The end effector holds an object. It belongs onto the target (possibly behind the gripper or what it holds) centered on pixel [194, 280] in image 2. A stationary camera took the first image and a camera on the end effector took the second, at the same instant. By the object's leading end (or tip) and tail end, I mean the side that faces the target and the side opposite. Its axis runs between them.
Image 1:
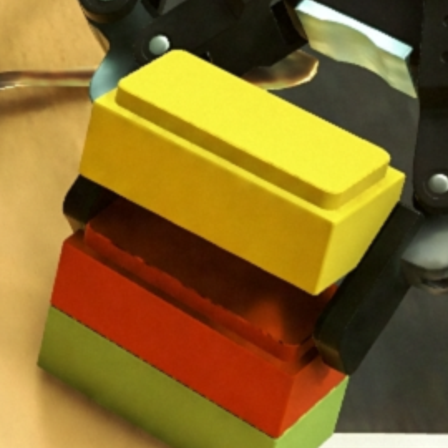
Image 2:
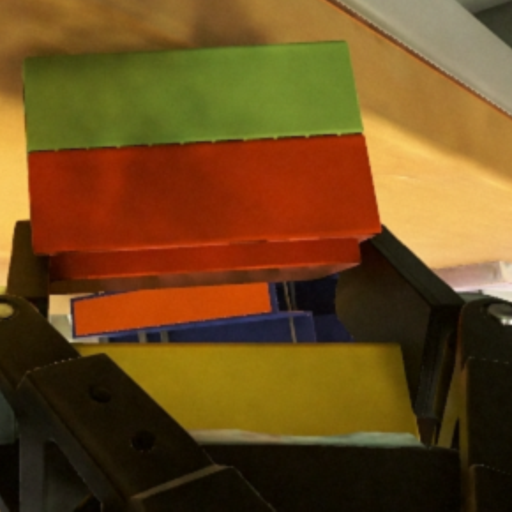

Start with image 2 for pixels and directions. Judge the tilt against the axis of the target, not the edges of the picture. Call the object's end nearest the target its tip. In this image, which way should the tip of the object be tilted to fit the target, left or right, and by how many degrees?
Left, 1.9 degrees

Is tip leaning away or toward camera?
away

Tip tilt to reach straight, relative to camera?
7.5° toward the camera.

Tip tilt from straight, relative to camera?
7.5° away from the camera.
